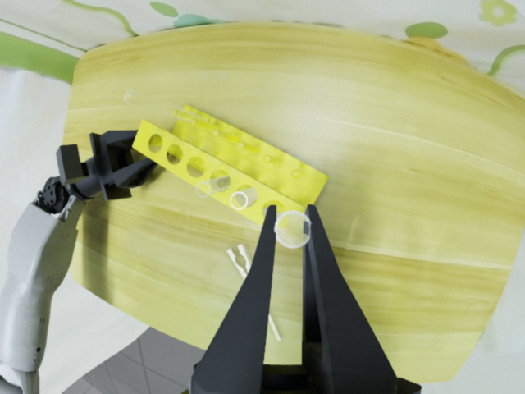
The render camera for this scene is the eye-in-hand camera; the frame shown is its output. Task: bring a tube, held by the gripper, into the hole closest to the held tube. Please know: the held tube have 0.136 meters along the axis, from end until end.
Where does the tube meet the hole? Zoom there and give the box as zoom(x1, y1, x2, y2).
zoom(250, 160, 350, 260)
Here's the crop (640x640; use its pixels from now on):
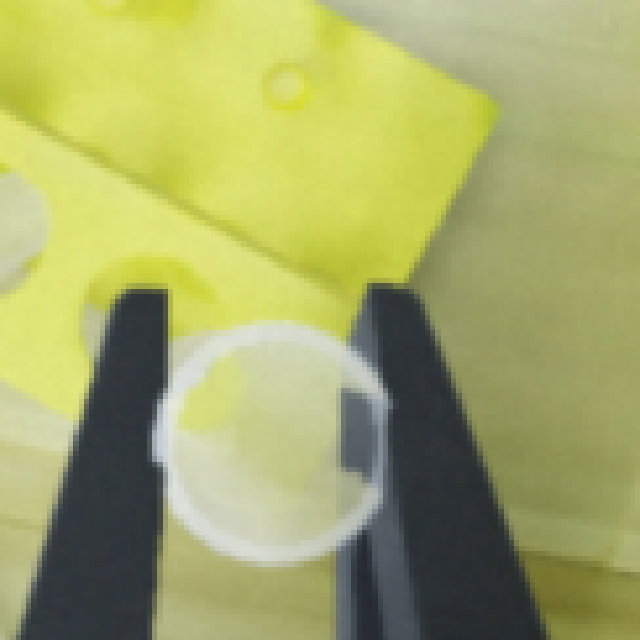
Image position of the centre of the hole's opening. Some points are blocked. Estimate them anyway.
[150, 329]
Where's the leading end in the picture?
[194, 382]
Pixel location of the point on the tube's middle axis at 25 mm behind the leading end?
[201, 387]
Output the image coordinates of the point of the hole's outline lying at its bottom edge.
[150, 402]
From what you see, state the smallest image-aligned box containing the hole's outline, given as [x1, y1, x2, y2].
[78, 256, 224, 401]
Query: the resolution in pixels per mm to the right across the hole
6.4
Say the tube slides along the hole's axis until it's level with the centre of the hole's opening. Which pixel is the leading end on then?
[202, 370]
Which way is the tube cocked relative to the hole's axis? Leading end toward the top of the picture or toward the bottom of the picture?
Down
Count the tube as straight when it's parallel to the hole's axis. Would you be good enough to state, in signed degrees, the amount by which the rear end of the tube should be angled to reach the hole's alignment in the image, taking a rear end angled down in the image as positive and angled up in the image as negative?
+11°
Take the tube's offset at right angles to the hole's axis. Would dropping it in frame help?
No
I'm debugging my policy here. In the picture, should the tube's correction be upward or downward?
Upward
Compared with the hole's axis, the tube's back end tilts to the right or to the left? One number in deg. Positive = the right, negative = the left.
+10
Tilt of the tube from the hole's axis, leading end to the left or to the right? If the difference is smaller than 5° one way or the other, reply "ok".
Left
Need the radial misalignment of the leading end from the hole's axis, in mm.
10.3 mm
